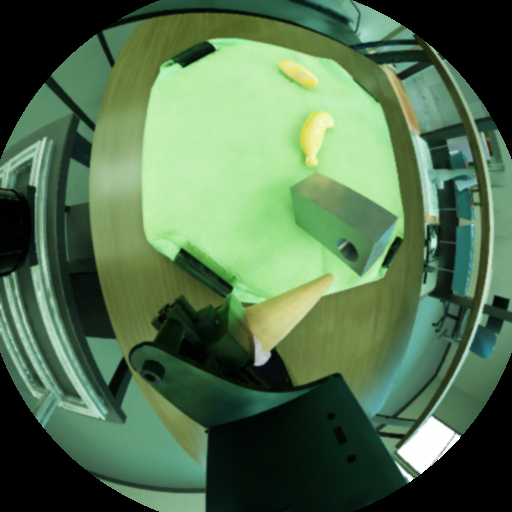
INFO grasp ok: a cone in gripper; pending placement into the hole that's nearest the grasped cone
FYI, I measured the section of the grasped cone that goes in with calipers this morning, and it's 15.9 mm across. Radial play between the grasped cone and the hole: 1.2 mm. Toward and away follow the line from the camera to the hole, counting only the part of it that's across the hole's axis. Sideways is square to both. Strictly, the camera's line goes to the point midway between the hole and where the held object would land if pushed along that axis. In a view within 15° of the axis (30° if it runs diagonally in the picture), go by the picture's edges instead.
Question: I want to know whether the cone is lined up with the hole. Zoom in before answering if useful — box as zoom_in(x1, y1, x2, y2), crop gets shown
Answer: zoom_in(200, 190, 370, 360)
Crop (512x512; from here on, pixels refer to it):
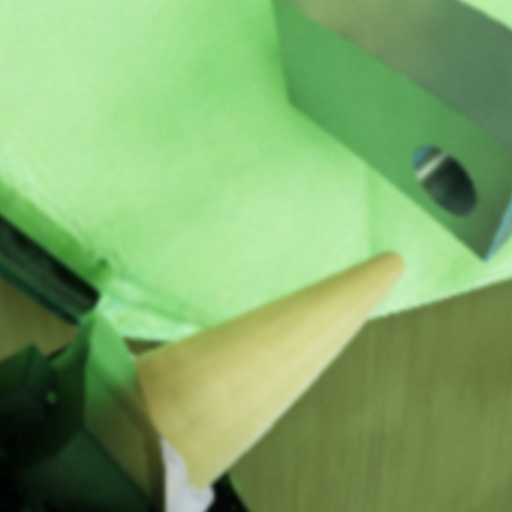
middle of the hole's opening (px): (444, 181)
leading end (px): (401, 257)
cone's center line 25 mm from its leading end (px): (300, 332)
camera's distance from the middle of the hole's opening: 12.4 cm
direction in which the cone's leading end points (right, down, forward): [0.83, -0.55, 0.04]
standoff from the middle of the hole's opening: 19.0 mm
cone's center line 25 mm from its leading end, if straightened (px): (307, 339)
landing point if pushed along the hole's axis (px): (460, 201)
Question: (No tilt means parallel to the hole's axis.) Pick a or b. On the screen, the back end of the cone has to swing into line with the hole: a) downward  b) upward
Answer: a
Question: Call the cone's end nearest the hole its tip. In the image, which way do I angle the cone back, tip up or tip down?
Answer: Tip up
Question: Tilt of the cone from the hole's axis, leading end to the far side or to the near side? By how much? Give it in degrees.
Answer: 5° to the near side
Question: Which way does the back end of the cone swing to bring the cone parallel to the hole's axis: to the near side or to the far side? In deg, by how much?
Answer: 5° to the near side
